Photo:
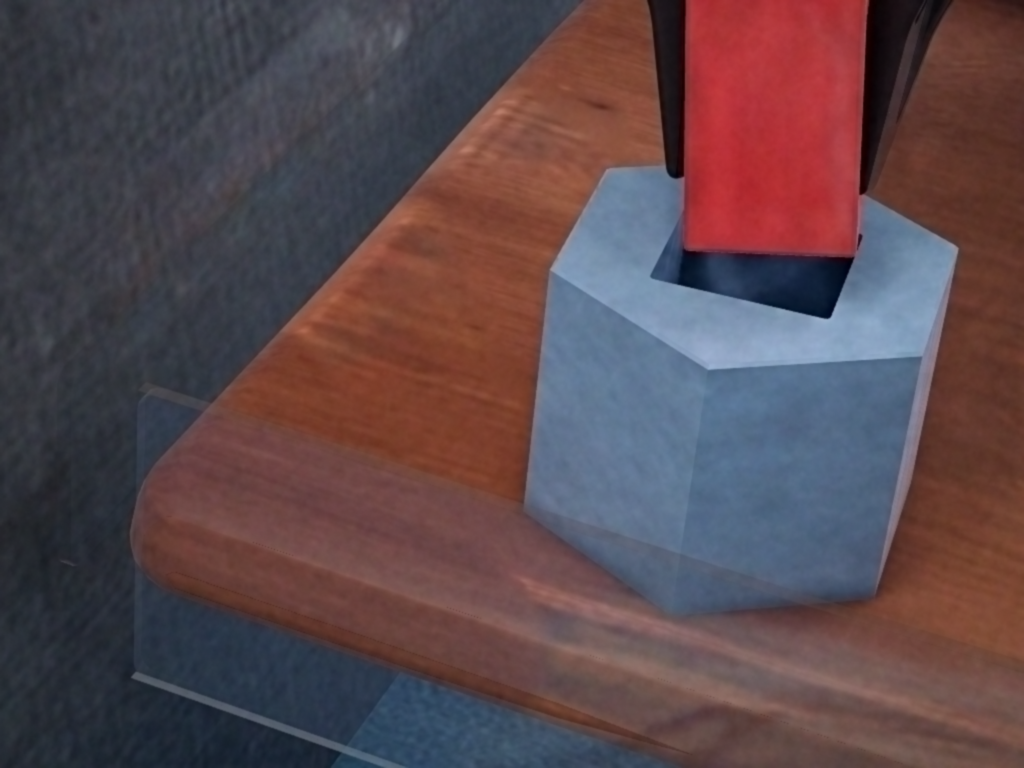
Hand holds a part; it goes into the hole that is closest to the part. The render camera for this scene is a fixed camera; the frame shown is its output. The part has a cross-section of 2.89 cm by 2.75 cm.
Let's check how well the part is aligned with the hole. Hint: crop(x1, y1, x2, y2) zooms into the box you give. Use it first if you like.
crop(464, 0, 1024, 560)
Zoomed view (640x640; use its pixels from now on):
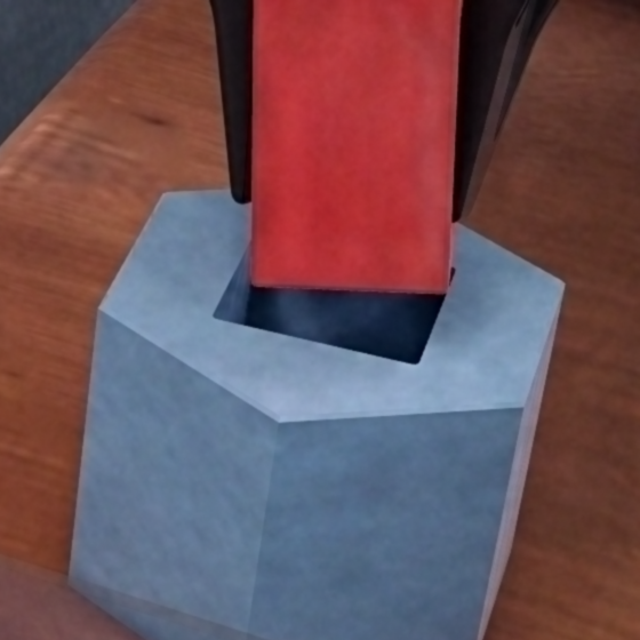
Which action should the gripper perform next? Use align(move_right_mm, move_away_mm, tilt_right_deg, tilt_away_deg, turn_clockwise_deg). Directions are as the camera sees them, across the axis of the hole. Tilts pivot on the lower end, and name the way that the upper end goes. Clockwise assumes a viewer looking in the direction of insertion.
align(-2.0, 0.8, 7, -9, 8)
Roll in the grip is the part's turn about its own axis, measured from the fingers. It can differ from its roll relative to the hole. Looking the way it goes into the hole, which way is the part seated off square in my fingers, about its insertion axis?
Counterclockwise
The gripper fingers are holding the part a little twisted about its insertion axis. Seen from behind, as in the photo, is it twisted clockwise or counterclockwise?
Counterclockwise
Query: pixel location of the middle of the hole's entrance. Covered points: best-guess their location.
(336, 292)
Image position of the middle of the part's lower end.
(355, 257)
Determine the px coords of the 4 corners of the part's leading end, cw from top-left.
(267, 221), (455, 228), (448, 296), (250, 288)
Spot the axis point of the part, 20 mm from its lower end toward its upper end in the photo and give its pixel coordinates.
(358, 131)
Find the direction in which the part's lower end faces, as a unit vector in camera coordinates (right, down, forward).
[0.02, 0.91, 0.42]
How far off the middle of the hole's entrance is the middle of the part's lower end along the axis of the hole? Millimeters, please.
6.9 mm
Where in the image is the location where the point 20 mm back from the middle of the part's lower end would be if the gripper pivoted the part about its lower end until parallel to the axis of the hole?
(373, 141)
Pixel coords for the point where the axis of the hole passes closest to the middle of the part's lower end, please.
(342, 253)
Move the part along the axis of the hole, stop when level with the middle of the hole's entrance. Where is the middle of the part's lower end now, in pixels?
(348, 296)
